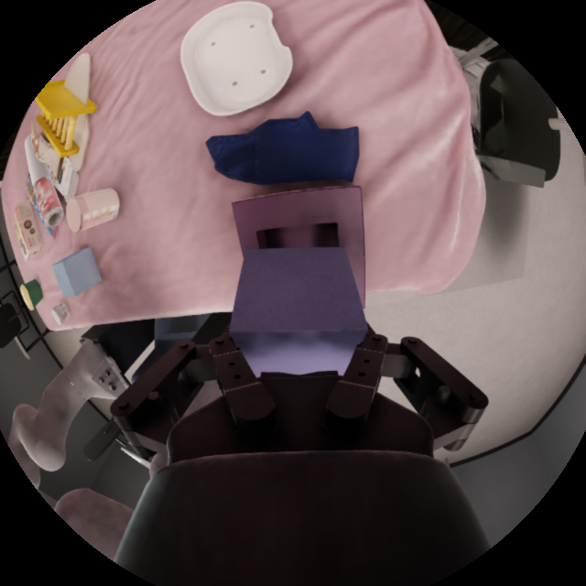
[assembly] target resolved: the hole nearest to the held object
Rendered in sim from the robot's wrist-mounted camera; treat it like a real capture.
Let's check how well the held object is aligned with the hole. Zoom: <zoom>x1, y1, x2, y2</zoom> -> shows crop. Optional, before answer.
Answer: <zoom>180, 170, 420, 410</zoom>
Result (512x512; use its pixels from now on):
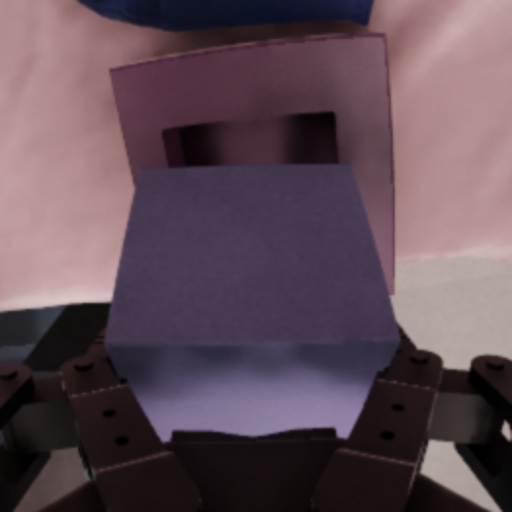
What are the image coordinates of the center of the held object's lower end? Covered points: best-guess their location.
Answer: (247, 240)
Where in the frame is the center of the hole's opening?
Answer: (256, 201)
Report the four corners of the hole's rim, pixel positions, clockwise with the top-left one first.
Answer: (160, 129), (335, 110), (345, 270), (191, 278)
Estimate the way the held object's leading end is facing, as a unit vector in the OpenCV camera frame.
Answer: [-0.01, -0.72, 0.69]
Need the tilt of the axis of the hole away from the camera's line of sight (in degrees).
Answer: 22 degrees
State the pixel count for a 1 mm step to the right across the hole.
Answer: 2.3
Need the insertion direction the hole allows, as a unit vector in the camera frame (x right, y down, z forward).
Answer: [0.15, -0.47, 0.87]
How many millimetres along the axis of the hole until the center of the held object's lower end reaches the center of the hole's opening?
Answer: 29.3 mm
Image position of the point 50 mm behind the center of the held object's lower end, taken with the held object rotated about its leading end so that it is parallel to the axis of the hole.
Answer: (223, 316)
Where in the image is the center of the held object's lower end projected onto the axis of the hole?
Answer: (247, 229)
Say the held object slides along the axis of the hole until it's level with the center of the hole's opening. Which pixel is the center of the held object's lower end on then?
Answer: (256, 211)
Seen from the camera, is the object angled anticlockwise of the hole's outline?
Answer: No
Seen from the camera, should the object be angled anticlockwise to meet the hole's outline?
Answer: Yes
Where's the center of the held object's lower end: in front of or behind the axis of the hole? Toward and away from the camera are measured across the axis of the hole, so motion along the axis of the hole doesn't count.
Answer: Behind
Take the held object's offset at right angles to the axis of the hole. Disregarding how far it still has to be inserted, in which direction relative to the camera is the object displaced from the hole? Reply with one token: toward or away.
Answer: away
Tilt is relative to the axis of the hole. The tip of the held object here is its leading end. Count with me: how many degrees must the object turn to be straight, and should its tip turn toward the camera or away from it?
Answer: 15 degrees, away from the camera.
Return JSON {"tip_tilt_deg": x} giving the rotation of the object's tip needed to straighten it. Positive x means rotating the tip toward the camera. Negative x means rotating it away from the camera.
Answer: {"tip_tilt_deg": -15}
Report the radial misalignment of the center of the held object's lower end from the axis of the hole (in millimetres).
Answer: 4.7 mm
